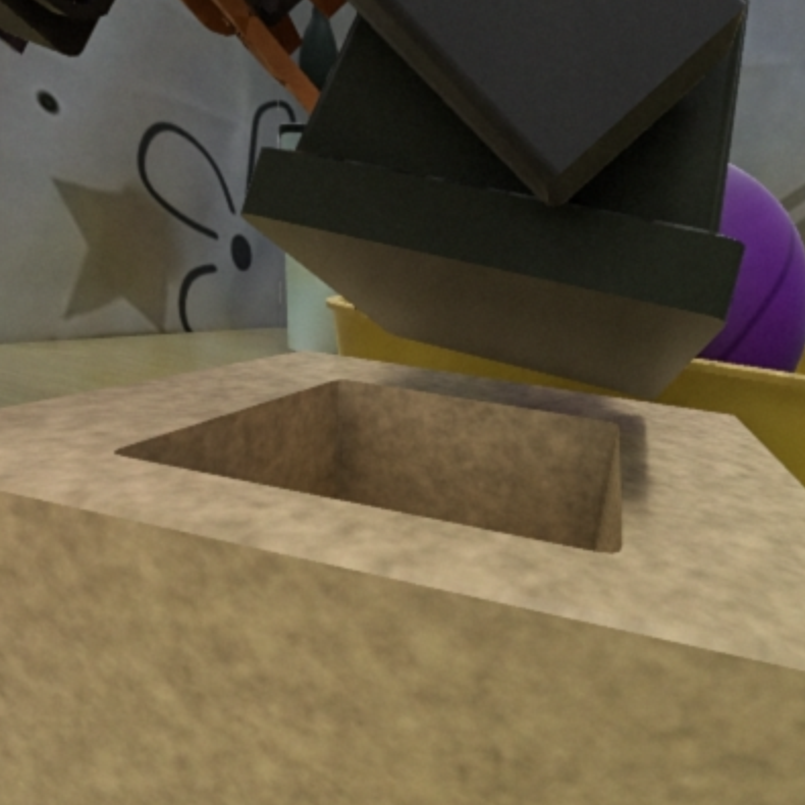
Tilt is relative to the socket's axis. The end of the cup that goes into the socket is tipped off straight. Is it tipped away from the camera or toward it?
toward
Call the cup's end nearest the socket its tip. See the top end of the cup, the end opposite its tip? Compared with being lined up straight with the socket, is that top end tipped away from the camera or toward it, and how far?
Away from the camera, 19 degrees.
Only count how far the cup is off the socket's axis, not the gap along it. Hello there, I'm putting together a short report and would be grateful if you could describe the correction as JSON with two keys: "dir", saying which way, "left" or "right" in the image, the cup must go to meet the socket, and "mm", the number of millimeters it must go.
{"dir": "left", "mm": 8.4}
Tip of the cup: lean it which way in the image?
Right
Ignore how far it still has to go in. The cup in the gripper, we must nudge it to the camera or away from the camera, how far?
To the camera, 6.3 mm.
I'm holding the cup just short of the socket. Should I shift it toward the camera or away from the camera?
I should shift it toward the camera.
